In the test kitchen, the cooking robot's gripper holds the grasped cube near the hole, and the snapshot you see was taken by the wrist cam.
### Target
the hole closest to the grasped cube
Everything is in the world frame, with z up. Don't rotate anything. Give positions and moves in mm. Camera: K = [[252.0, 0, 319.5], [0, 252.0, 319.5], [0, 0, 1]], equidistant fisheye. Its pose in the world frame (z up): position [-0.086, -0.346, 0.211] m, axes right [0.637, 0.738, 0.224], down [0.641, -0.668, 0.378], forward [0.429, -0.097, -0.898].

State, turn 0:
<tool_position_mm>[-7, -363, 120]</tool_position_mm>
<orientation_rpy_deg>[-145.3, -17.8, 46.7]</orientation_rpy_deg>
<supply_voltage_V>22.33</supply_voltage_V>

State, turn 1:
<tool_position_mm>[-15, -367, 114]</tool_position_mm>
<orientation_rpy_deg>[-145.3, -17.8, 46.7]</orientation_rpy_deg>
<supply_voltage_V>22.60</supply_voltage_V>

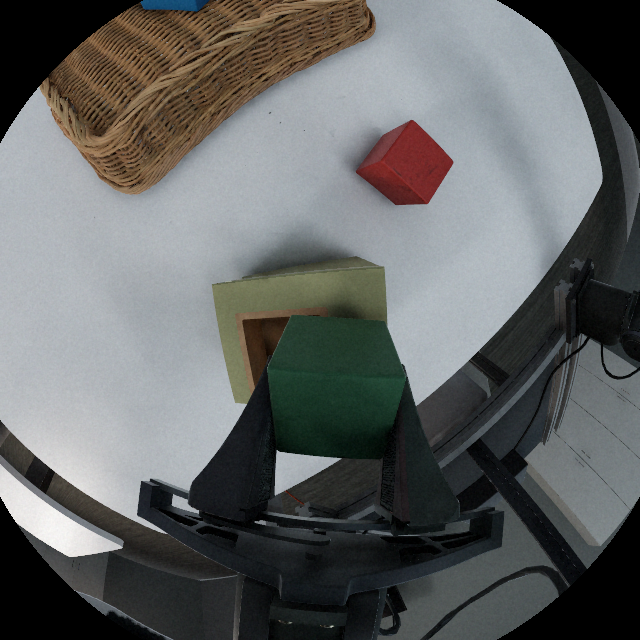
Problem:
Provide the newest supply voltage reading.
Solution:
22.60 V
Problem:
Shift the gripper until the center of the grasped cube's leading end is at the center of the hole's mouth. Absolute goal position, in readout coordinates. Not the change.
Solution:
[-26, -393, 93]
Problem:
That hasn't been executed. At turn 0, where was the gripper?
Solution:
[-7, -363, 120]
